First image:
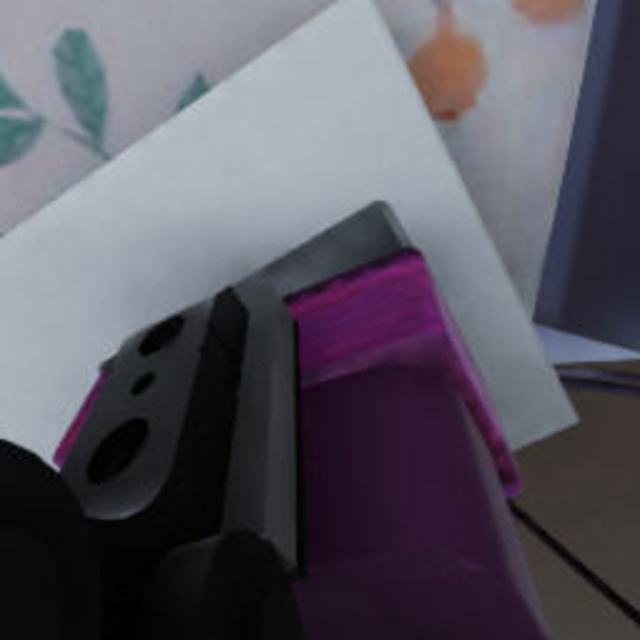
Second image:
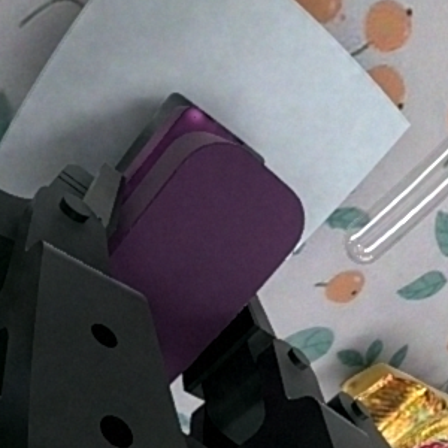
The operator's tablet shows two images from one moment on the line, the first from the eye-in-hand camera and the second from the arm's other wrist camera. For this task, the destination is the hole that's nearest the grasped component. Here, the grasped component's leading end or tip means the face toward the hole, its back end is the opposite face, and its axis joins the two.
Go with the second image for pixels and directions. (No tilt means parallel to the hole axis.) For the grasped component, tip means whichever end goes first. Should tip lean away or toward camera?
toward
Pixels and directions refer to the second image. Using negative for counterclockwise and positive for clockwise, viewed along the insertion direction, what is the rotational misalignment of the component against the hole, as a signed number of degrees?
+2°
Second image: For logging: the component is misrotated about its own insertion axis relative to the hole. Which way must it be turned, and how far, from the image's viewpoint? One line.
counterclockwise 2 degrees
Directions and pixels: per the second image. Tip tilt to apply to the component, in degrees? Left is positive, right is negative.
-4°
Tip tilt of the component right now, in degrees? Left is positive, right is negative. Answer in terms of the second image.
+4°
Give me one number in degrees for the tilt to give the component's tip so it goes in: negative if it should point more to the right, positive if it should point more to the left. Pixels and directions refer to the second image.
-4°
